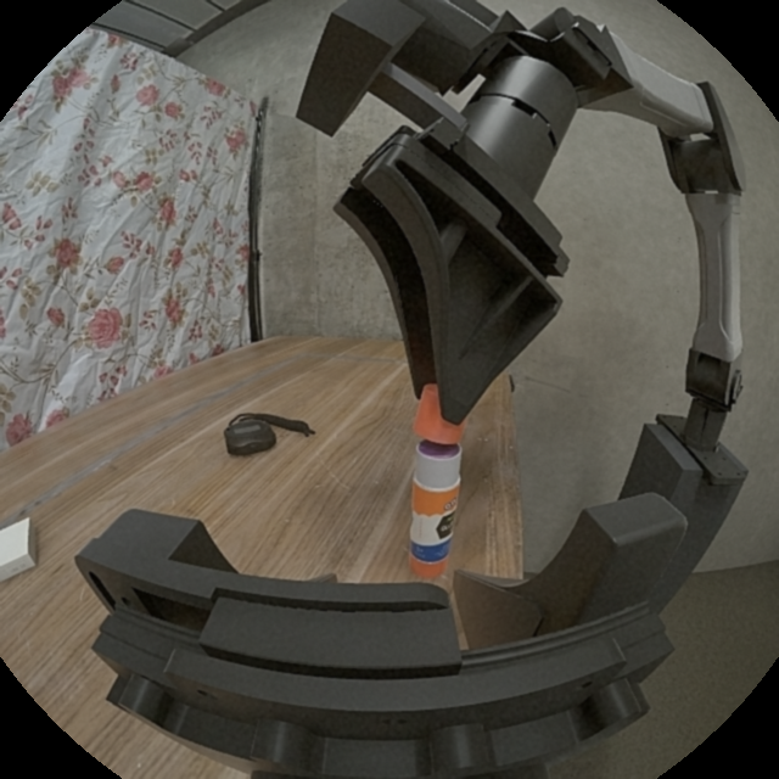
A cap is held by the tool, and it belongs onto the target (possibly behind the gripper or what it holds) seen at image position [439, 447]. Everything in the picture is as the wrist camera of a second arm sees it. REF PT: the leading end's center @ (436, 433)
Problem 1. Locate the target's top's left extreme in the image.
(416, 446)
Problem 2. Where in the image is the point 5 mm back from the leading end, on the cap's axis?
(439, 425)
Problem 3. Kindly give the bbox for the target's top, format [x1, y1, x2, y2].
[416, 436, 462, 459]
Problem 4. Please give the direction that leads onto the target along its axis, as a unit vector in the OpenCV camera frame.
[0.00, 0.94, 0.34]
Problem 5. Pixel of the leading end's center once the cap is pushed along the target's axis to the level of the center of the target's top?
(436, 440)
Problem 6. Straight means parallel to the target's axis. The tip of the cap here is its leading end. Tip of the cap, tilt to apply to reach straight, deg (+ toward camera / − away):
-6°
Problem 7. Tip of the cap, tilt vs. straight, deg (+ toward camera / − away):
6°
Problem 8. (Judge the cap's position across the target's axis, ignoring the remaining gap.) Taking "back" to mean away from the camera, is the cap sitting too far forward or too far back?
too far back
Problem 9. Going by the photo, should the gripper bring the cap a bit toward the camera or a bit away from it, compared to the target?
A bit toward the camera, 7.5 mm.
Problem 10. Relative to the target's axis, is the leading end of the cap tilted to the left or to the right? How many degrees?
11 degrees left
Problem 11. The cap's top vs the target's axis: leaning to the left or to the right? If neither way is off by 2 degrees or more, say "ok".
right
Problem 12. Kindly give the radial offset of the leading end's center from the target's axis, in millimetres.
7.7
